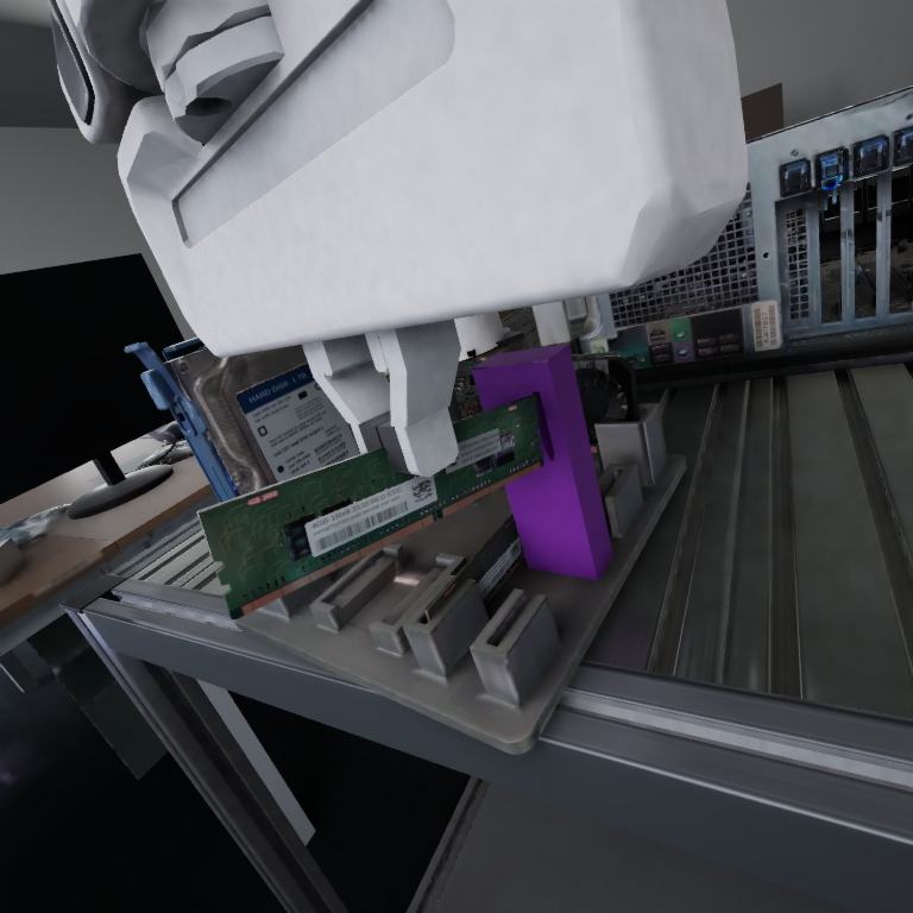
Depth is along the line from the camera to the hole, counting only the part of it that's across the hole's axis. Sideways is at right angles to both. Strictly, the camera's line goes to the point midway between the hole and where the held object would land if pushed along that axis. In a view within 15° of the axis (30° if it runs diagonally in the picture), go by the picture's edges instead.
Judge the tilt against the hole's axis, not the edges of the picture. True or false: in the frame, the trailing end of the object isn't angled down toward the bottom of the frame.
True
